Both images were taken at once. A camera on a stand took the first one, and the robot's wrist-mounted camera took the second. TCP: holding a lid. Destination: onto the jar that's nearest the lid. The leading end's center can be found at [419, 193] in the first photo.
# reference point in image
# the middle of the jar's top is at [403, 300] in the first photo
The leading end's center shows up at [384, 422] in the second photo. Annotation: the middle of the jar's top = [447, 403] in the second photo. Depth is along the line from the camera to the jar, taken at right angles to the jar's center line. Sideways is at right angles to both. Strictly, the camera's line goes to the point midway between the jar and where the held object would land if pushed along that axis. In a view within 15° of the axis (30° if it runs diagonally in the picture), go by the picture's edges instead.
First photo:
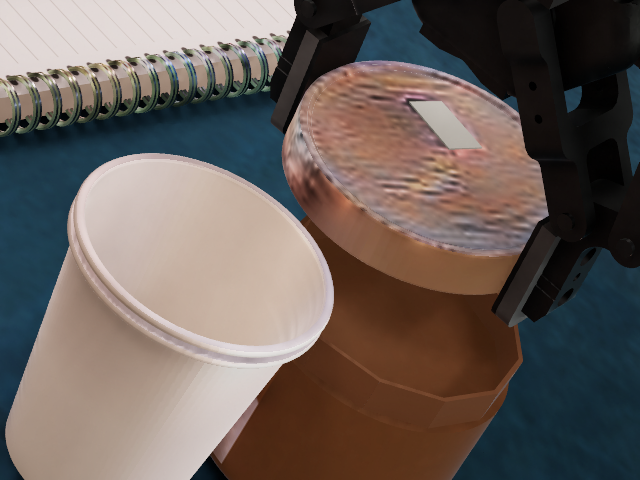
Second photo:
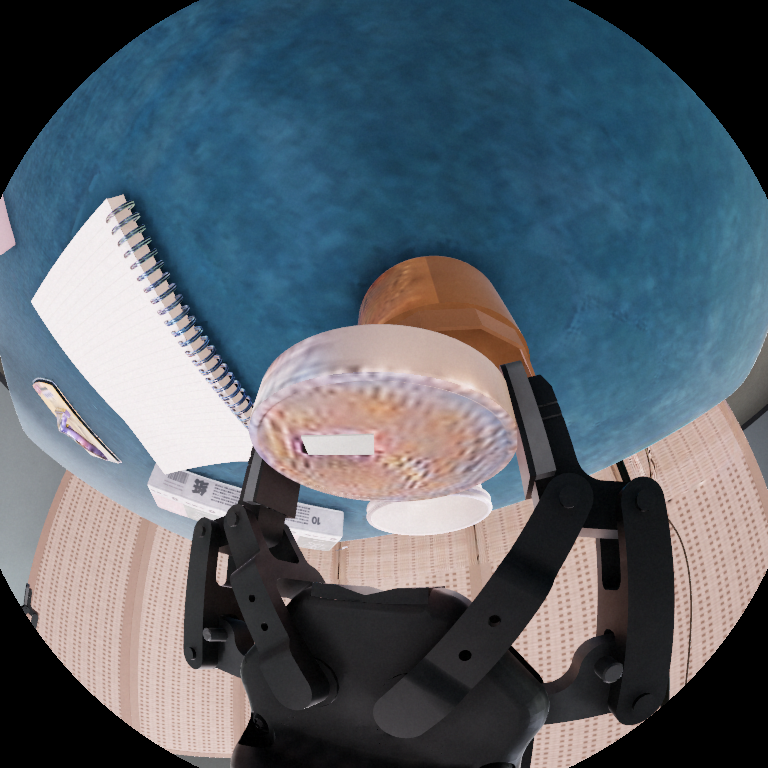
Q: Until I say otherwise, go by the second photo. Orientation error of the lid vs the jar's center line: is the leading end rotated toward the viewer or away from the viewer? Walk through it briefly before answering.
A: Leading end at [384, 422]
10 mm back along its center line: [383, 449]
If it were straight, that would be at [384, 447]
The difference has a component of 1.4 px away from the viewer
At about 1.74 px/mm, that's 1.4 / 1.74 = 0.8 mm
Its rear end leans asin(0.8 / 10) = 5° that way, so its leading end points toward the viewer
So: toward

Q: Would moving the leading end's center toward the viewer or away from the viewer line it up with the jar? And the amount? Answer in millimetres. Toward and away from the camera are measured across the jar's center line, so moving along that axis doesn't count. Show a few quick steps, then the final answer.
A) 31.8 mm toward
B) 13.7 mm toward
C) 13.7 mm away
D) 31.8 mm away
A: The second photo: leading end at [384, 422], jar at [447, 403]
The first photo: leading end at [419, 193], jar at [403, 300]
Let g be the gap along the axis, d the offset away from the second photo's camera, and s the offset to the right in the second photo
s ≈ -23.8 mm
In the second photo it looks 2.7 mm out along the axis: 0.76 g + 0.64 d + 0.08 s = 2.7
In the first photo it looks 28.5 mm out along the axis: 0.82 g - 0.49 d - 0.31 s = 28.5
Solving: g = 17.6 mm, d = -13.7 mm
So: C

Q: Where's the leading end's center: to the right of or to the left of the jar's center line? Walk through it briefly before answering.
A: Leading end at [384, 422], jar at [447, 403]
Gap along the axis ≈ 17.6 mm
Pushed straight on, it lands at [384, 385]
Its miss has a component of 61.0 px to the left
Scale that way ≈ 2.57 px/mm
Offset = 61.0 / 2.57 = 23.7 mm
So: left
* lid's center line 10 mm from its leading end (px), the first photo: [431, 167]
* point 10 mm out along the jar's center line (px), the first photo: [418, 276]
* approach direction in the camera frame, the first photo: [-0.42, 0.70, 0.58]
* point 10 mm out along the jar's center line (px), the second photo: [450, 422]
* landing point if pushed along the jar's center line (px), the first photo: [392, 236]
